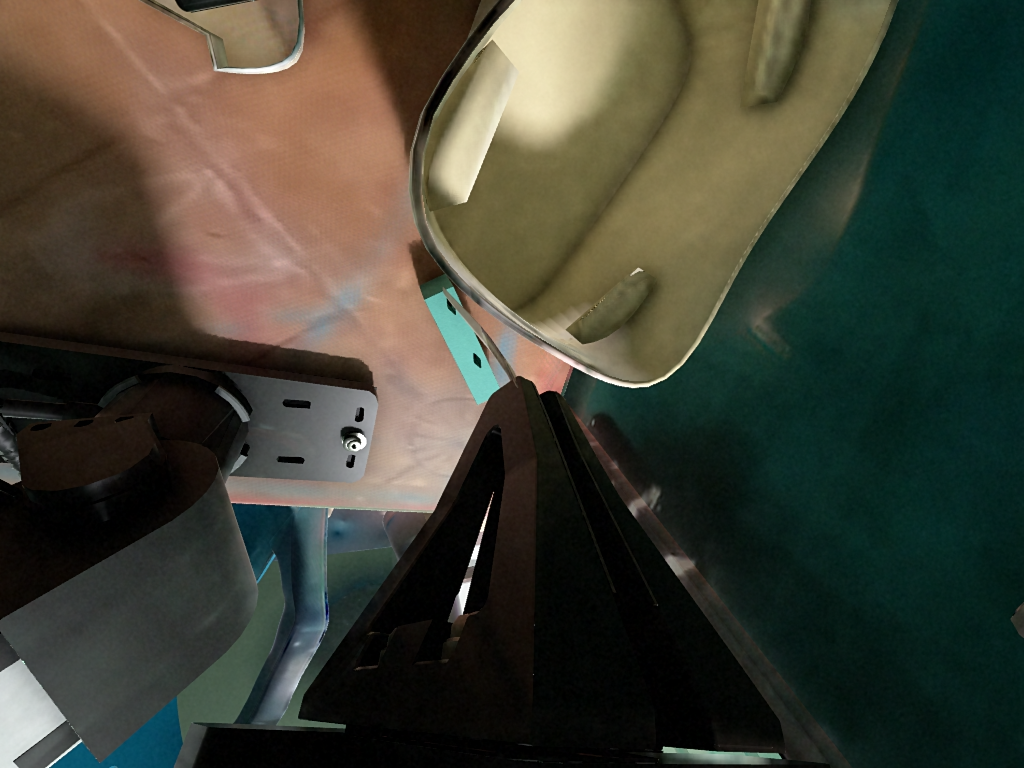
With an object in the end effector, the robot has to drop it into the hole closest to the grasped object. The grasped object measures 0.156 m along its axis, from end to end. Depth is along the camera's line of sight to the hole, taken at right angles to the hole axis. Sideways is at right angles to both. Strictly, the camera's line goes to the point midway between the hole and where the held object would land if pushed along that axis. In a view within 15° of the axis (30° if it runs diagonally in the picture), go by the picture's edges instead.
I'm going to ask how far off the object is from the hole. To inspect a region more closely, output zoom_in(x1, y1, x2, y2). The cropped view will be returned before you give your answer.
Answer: zoom_in(390, 240, 490, 340)
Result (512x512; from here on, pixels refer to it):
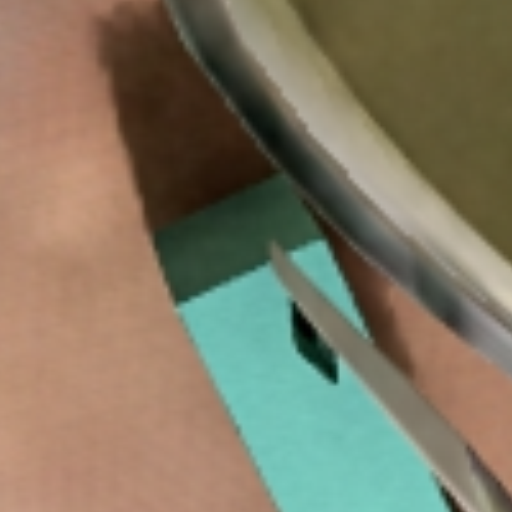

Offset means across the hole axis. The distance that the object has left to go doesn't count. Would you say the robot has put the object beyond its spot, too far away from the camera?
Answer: No

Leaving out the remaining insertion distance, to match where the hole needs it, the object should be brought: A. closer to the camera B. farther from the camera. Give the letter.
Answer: B

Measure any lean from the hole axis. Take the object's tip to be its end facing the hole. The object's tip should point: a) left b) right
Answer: b

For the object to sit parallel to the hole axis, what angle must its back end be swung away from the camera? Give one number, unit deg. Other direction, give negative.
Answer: 3.5

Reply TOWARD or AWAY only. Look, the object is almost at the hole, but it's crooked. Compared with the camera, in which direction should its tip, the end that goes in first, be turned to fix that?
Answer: TOWARD

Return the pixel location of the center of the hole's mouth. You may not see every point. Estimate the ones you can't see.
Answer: [313, 338]

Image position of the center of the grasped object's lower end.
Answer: [281, 268]

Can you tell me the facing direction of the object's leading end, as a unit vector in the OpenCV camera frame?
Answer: [-0.28, -0.37, 0.89]

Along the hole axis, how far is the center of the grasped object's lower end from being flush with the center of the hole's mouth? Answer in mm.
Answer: 4.1 mm

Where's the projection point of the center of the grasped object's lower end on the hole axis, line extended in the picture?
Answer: [319, 349]

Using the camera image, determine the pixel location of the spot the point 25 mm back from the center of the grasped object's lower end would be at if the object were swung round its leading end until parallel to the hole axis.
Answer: [318, 335]

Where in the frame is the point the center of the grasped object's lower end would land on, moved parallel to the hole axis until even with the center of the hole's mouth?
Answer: [276, 257]
